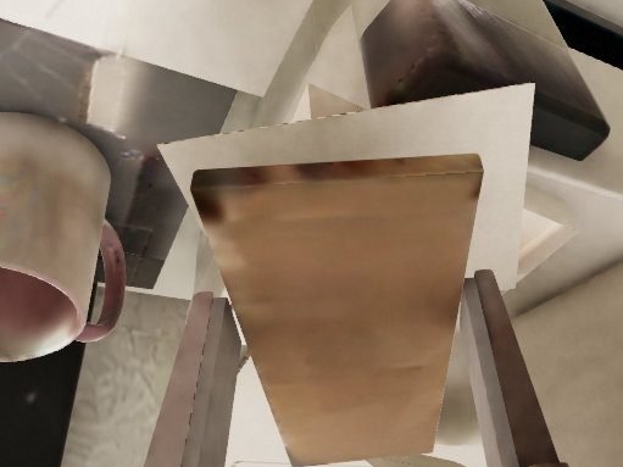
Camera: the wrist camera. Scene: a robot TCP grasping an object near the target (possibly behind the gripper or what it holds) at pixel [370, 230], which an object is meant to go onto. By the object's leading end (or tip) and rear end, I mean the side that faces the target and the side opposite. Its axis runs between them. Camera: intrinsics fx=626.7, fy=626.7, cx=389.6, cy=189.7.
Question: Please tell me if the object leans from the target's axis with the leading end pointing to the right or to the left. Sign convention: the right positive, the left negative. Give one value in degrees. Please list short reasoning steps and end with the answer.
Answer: Leading end at [356, 346]
10 mm back along its center line: [357, 381]
If it were straight, that would be at [360, 381]
The difference has a component of 2.3 px to the left
At about 3.9 px/mm, that's 2.3 / 3.9 = 0.6 mm
Its rear end leans asin(0.6 / 10) = 3° that way, so its leading end points to the right
So: 3

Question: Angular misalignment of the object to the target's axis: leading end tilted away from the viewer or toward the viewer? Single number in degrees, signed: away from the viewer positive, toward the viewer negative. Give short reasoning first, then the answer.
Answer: If it were straight, the object would be seen about 62° from end-on
It's seen about 61° from end-on
Its rear end leans 62 - 61 = 1° toward the viewer, so its leading end points away from the viewer
So: 1

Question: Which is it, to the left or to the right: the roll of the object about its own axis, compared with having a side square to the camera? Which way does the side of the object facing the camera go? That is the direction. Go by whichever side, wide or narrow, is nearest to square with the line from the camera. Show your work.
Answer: Across its leading end, its midline runs from [256, 353] to [455, 339]
Square to the camera, that would run from [255, 352] to [454, 340]
So it's rolled about 2° to the left
So: Left

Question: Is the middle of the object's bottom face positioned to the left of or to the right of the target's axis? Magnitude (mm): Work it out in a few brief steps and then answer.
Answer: Leading end at [356, 346], target at [370, 230]
Gap along the axis ≈ 42.9 mm
Pushed straight on, it lands at [342, 222]
Its miss has a component of 26.2 px to the left
Scale that way ≈ 3.16 px/mm
Offset = 26.2 / 3.16 = 8.3 mm
So: Left, 8.3 mm

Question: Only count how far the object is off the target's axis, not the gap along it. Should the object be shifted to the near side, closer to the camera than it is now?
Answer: No

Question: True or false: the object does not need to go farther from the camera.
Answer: False

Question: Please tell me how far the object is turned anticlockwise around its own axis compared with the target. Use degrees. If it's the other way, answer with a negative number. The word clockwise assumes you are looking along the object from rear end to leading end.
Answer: -5

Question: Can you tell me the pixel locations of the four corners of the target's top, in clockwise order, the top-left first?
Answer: [155, 145], [536, 81], [516, 288], [255, 332]

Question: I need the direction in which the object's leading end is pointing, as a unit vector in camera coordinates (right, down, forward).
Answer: [-0.07, -0.73, 0.68]

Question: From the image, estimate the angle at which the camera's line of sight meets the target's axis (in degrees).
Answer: 52°

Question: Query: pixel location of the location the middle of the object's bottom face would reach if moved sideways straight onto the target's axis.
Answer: [387, 352]
